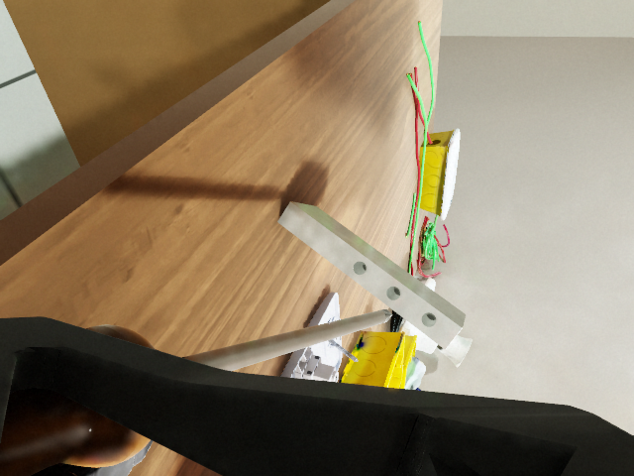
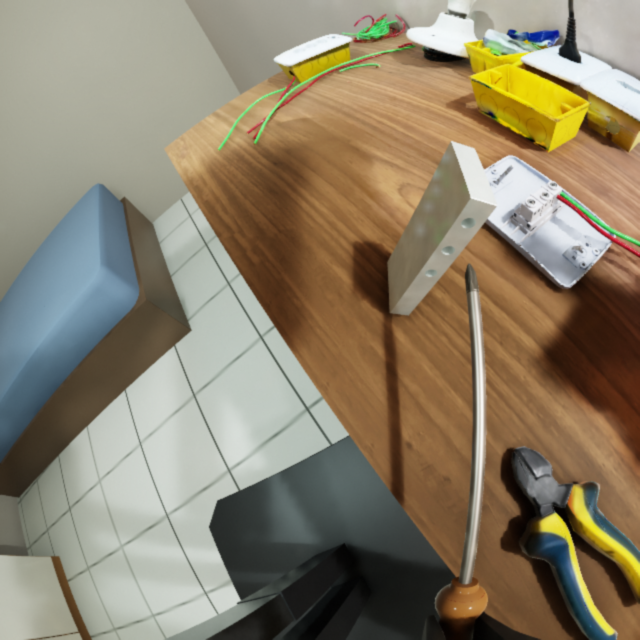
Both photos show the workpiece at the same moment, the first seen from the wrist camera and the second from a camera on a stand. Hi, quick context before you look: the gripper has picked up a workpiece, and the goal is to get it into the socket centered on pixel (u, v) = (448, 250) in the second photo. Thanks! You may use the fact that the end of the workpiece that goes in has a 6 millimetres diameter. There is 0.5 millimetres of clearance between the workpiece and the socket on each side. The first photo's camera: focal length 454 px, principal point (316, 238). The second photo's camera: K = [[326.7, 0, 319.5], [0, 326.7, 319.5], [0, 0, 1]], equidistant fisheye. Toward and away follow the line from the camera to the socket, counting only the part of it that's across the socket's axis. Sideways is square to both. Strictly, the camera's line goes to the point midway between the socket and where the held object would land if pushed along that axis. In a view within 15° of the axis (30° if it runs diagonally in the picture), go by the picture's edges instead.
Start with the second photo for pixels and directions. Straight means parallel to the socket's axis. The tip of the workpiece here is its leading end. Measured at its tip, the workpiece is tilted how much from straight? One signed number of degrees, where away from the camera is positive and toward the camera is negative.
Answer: -8°
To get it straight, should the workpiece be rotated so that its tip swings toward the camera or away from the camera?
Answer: Away from the camera
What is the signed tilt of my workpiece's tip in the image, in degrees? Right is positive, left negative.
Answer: 3°
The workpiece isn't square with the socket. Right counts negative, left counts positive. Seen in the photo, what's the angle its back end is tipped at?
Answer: 3°
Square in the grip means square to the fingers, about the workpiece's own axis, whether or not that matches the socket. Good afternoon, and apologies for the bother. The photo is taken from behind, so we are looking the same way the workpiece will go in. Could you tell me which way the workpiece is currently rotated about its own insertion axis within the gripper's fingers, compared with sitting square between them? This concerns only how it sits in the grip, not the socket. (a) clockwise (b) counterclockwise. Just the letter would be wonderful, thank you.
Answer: a
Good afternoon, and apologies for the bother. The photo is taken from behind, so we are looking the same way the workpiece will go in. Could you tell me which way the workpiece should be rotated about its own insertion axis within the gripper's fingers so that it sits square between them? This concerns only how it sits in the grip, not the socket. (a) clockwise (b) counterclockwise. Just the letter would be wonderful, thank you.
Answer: b
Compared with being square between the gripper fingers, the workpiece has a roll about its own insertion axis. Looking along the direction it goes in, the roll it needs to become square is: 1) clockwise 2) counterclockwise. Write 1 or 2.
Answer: 2
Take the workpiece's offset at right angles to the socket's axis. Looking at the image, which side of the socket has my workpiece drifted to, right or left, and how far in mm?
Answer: Right, 9 mm
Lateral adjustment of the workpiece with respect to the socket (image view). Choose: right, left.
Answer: Left
